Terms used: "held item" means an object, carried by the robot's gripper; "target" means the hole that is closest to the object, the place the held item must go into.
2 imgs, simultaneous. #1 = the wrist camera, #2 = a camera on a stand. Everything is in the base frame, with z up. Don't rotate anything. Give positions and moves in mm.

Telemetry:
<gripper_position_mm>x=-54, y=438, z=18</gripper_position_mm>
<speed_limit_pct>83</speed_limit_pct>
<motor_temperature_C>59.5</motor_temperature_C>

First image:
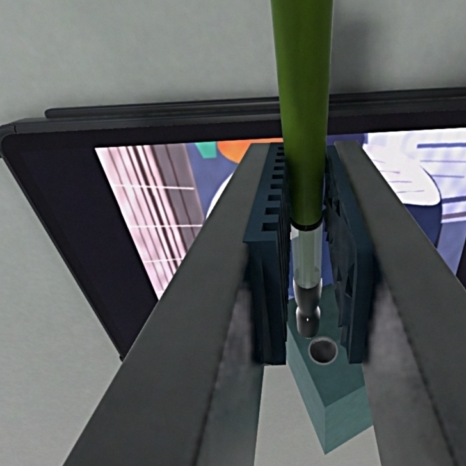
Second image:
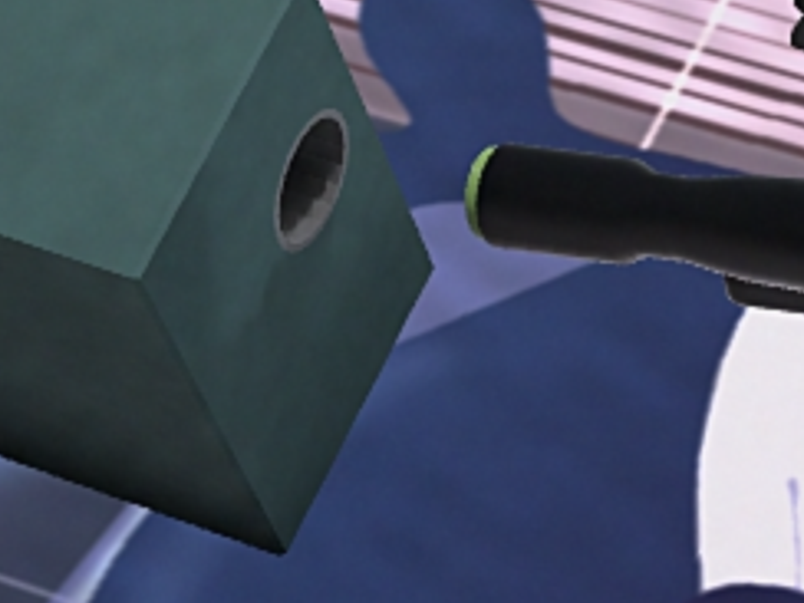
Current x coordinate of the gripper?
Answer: -54 mm

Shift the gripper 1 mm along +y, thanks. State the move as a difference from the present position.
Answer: x=0, y=1, z=0
